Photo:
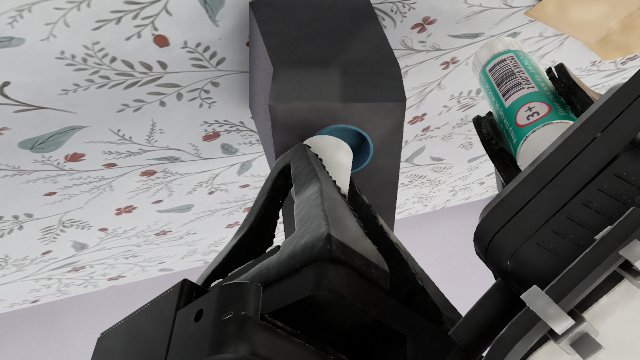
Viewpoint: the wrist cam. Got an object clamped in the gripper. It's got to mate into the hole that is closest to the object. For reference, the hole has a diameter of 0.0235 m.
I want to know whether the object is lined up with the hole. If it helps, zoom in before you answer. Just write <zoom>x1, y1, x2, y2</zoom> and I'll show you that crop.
<zoom>260, 60, 400, 200</zoom>
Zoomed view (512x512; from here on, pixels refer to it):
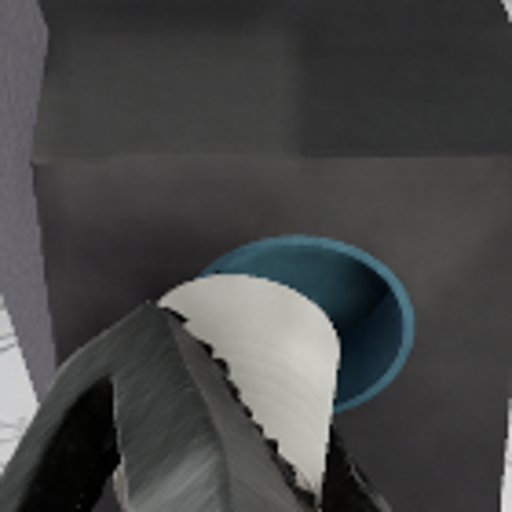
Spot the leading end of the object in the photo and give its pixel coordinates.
[242, 342]
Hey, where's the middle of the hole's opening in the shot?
[295, 331]
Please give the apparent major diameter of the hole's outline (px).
217
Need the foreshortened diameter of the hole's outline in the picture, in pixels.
166
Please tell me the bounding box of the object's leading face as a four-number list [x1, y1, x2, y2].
[147, 274, 338, 406]
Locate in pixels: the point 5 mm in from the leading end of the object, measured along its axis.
[236, 379]
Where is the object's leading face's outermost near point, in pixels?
[239, 274]
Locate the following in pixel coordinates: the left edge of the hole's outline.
[186, 332]
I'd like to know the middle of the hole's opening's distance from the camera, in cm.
20.2 cm
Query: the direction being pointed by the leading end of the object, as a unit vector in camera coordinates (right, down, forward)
[0.14, -0.76, 0.63]
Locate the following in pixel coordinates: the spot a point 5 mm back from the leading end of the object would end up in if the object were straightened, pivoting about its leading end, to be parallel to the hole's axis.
[242, 375]
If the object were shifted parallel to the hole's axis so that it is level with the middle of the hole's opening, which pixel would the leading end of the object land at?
[243, 281]
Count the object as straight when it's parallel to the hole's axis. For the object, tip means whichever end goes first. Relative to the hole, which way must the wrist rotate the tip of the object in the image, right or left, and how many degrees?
Left, 7 degrees
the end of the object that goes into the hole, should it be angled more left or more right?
left
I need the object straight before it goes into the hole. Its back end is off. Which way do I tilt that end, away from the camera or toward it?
Toward the camera.
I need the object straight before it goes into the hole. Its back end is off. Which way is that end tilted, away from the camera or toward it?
Away from the camera.
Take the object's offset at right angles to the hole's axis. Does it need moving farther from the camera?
Yes.
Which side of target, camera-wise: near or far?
Near.
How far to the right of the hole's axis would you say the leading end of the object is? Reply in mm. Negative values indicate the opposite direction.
-6
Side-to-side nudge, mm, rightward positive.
6 mm
